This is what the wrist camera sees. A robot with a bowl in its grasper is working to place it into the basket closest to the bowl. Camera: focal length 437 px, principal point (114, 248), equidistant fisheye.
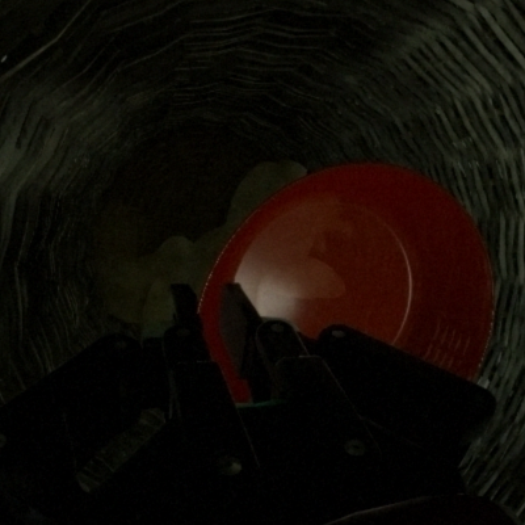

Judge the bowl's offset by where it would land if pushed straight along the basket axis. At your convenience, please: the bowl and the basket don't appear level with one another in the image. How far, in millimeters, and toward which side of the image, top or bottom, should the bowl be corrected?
Toward the bottom, 2.8 mm

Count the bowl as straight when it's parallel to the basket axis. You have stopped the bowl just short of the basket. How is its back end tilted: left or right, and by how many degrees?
Left, 3°

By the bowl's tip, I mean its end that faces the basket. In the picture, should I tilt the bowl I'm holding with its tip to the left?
Yes

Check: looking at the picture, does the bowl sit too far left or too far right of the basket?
Too far right
